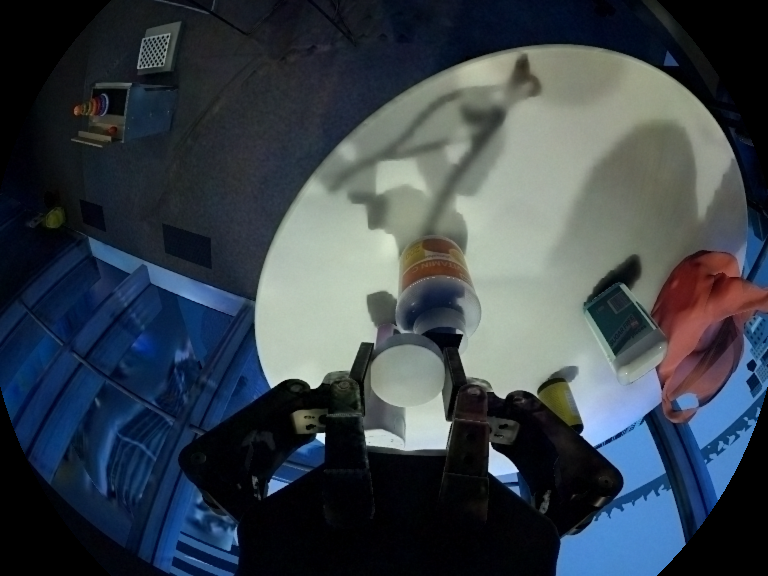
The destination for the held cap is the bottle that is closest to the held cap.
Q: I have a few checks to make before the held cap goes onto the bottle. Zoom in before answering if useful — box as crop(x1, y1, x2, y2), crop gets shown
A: crop(300, 220, 510, 430)
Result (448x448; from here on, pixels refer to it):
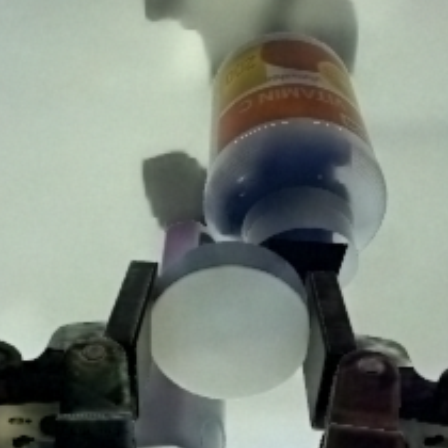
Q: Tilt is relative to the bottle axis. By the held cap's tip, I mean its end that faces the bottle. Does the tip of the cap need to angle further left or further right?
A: Further right
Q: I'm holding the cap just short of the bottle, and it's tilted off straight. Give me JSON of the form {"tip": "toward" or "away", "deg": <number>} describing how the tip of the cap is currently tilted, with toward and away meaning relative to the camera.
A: {"tip": "away", "deg": 21}
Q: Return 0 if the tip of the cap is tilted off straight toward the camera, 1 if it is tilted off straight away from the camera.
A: 1
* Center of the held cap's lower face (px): (229, 311)
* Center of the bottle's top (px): (302, 268)
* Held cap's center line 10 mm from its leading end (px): (229, 332)
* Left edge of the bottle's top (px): (245, 271)
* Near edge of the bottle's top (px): (303, 227)
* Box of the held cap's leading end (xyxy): [152, 240, 307, 372]
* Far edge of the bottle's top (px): (301, 303)
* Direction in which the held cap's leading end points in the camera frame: [0.09, -0.26, 0.96]
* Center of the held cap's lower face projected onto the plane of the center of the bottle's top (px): (230, 266)
